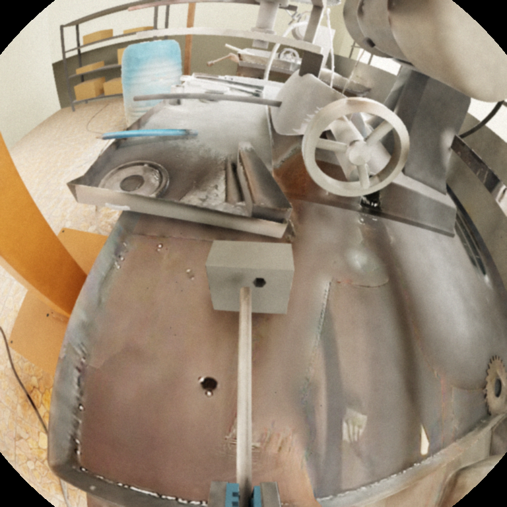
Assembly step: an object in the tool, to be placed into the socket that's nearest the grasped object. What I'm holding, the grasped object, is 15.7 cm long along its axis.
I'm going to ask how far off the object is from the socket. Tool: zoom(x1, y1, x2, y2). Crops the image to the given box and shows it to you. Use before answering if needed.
zoom(200, 240, 300, 340)
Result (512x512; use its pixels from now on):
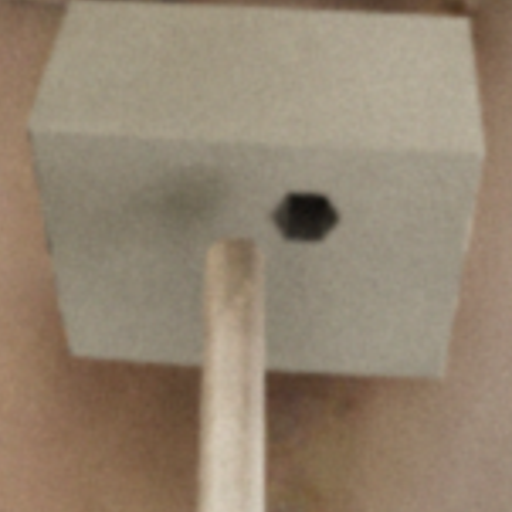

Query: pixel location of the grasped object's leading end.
(235, 252)

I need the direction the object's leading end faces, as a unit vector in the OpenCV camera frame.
[0.00, -0.75, 0.66]

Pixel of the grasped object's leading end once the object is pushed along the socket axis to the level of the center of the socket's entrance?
(243, 190)

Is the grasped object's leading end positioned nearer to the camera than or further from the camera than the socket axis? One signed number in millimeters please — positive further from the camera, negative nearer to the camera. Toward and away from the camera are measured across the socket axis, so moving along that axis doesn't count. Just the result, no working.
-3.2

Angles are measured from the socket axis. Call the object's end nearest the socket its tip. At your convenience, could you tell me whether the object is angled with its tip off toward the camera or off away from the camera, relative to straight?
Toward

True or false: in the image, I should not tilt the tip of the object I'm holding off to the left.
True

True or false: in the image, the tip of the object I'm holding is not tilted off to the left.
False
